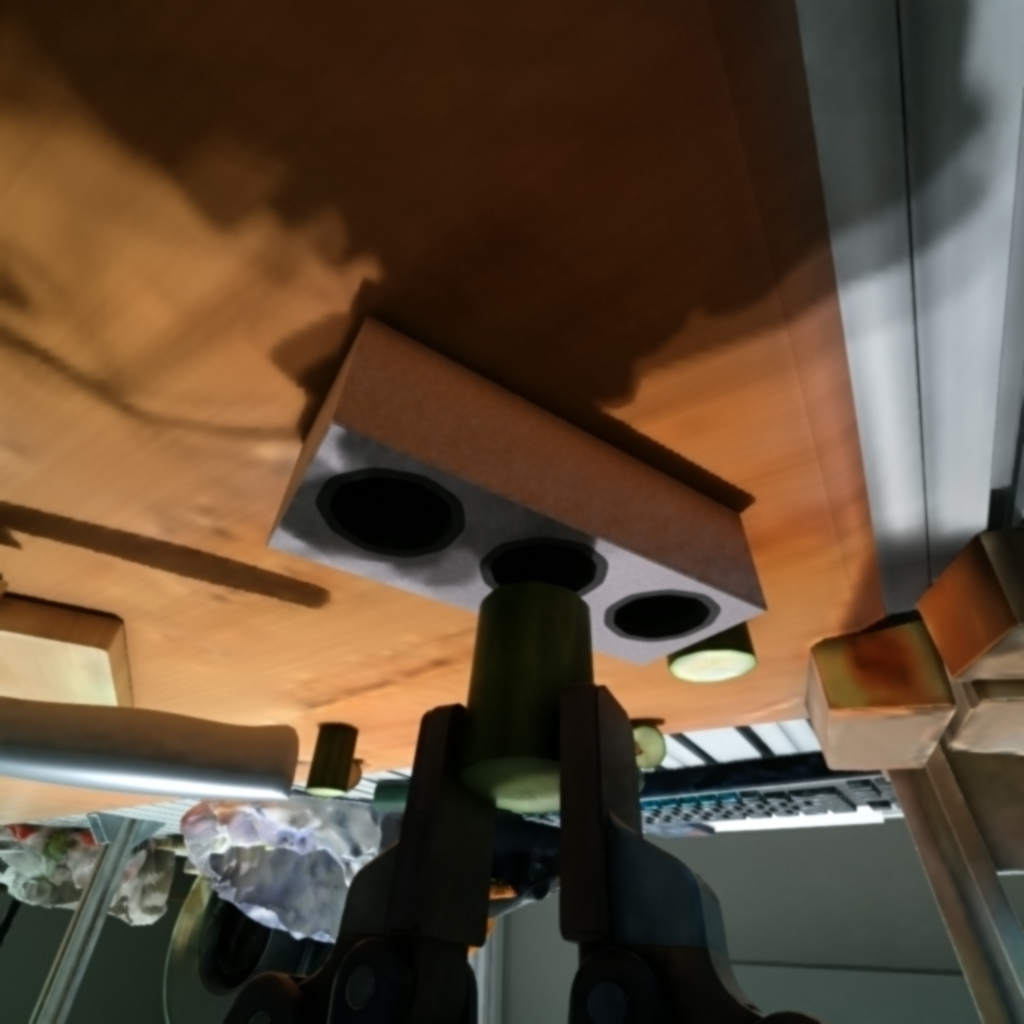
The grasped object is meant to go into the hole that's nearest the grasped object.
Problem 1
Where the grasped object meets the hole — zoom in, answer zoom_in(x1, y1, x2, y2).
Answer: zoom_in(340, 340, 770, 770)
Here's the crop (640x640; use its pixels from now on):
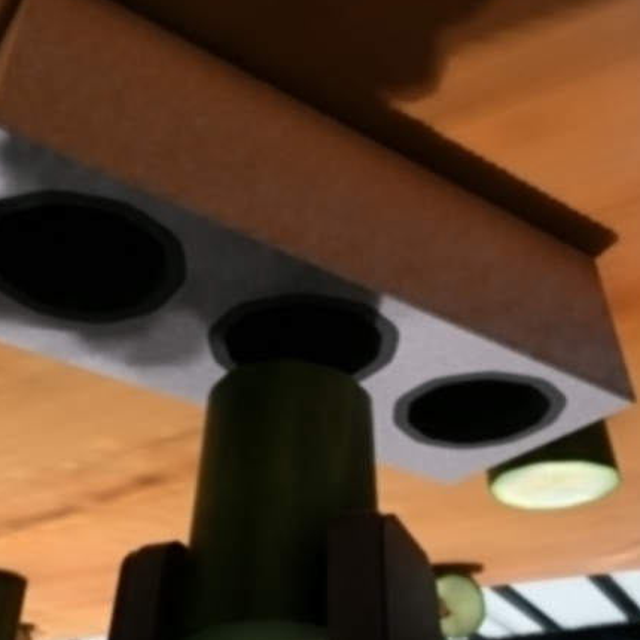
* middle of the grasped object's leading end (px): (289, 412)
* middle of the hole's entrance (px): (302, 347)
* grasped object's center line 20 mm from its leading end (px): (285, 523)
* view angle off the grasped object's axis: 53 degrees
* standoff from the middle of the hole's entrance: 13.8 mm
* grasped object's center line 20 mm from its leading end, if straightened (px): (289, 533)
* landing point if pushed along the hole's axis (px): (289, 340)
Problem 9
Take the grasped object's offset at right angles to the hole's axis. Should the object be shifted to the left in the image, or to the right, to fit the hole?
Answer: It should be shifted to the right.
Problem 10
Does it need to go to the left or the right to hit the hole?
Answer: right
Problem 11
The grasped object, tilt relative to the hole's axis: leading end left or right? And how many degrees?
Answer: 2 degrees right
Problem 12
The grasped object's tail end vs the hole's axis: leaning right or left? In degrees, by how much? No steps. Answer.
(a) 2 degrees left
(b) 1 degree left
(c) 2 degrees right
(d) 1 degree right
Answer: a
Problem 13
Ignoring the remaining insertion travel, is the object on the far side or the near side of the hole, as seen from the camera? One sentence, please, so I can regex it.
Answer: It is on the near side.
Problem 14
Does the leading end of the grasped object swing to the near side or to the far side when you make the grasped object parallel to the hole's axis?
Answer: near side
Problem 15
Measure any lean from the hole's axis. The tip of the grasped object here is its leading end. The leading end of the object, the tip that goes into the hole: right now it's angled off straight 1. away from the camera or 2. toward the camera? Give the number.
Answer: 1
